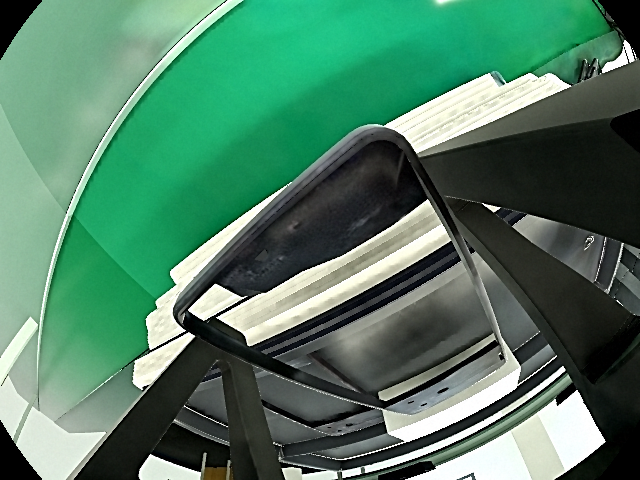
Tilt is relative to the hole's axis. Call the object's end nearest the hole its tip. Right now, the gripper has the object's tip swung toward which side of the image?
Right
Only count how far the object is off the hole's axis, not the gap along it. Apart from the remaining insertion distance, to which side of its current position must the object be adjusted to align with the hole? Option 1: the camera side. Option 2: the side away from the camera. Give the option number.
2
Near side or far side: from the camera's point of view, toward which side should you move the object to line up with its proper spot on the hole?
Far side
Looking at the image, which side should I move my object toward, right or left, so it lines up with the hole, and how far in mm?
Left, 3.1 mm
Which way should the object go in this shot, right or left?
It should go left.
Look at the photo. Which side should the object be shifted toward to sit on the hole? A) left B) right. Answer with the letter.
A
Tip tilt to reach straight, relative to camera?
4.2° toward the camera.
